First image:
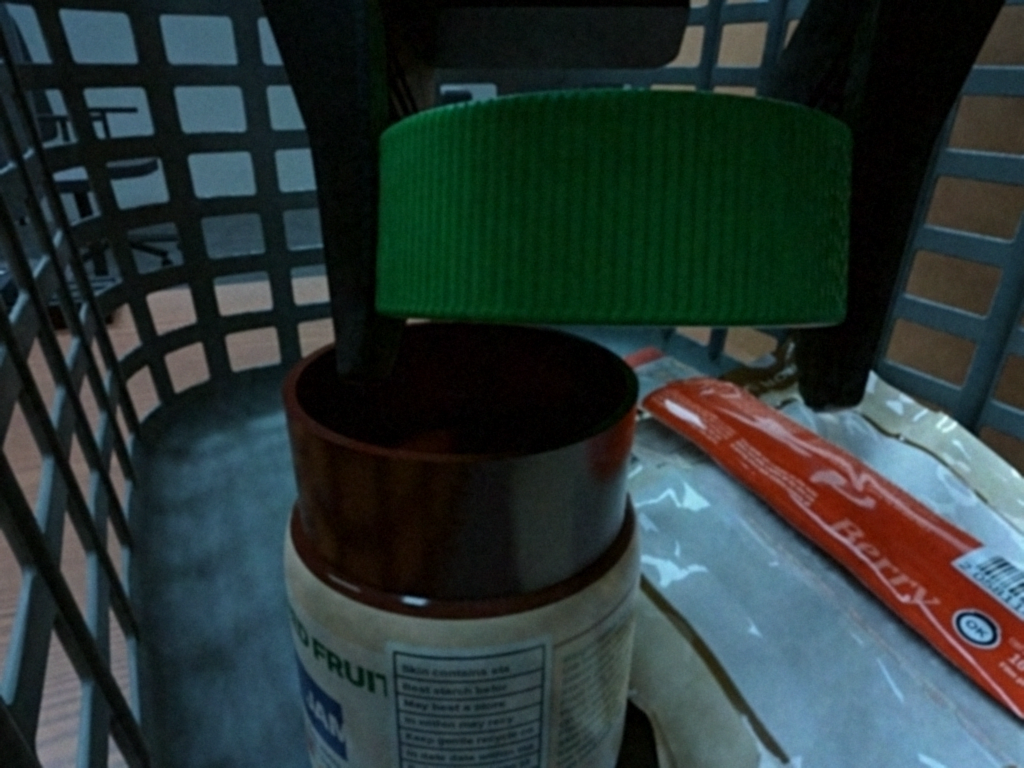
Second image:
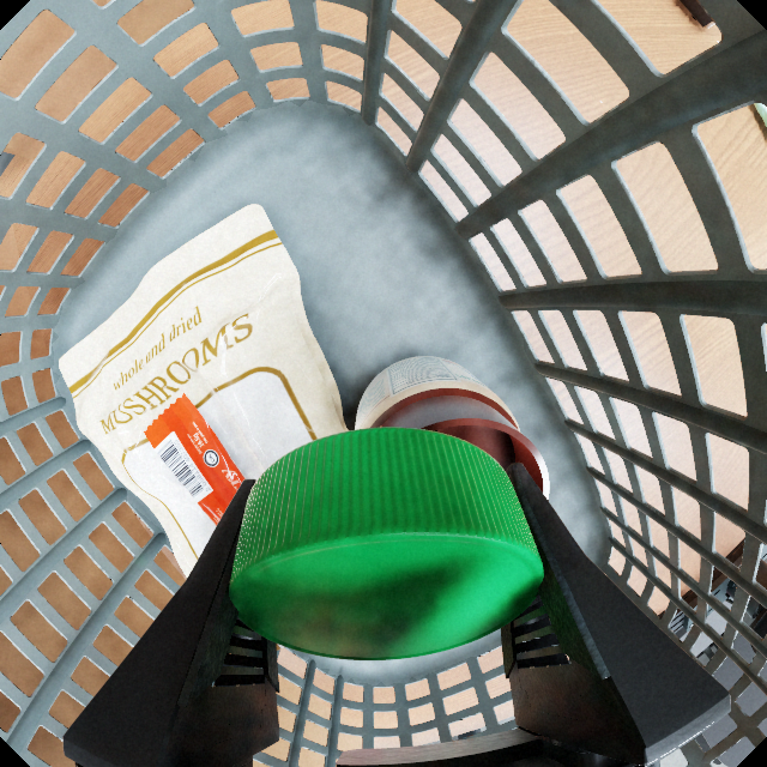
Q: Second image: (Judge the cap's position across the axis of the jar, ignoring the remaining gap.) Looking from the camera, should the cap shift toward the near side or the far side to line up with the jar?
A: Far side

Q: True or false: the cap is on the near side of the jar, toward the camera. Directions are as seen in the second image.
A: True

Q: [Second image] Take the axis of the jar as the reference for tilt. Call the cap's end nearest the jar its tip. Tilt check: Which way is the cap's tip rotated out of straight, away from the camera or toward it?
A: The tip is rotated 16.7° toward the camera.

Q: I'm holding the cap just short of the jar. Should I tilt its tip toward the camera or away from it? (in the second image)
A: Away from the camera.

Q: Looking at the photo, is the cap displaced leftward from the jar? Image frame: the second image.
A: Yes
